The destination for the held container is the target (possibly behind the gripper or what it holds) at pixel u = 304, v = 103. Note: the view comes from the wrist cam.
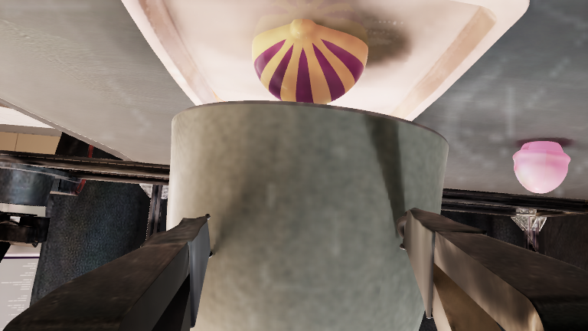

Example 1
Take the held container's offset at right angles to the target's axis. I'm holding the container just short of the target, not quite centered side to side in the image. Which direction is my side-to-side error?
Rightward.

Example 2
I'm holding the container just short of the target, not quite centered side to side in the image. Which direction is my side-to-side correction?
Leftward.

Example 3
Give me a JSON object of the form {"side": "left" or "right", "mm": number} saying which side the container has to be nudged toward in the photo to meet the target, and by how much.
{"side": "left", "mm": 3.5}

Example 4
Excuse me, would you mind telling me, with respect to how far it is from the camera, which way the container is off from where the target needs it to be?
Too near the camera
